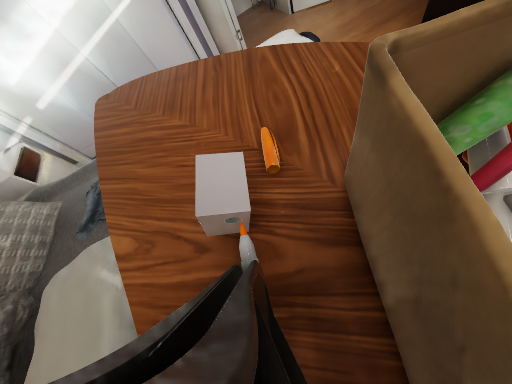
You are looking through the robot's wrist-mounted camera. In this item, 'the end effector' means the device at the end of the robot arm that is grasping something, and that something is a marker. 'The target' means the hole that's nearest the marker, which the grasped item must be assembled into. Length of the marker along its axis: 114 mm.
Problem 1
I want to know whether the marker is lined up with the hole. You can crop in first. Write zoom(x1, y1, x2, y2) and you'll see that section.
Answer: zoom(210, 180, 310, 280)
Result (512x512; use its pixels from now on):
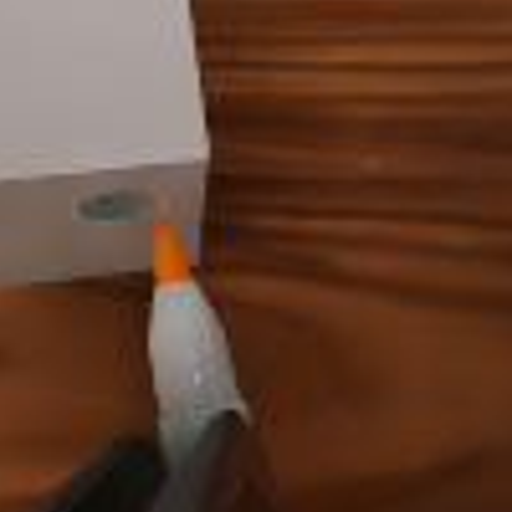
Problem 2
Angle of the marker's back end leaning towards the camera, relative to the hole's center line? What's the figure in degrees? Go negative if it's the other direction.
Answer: -14
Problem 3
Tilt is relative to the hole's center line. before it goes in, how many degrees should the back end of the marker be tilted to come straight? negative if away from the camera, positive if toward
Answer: +14°
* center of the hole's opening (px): [118, 206]
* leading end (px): [159, 213]
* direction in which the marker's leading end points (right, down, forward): [-0.22, -0.95, 0.22]
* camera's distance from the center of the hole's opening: 14.2 cm
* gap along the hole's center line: 3 mm
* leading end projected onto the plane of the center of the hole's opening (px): [157, 192]
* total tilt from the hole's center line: 15°
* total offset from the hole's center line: 7 mm
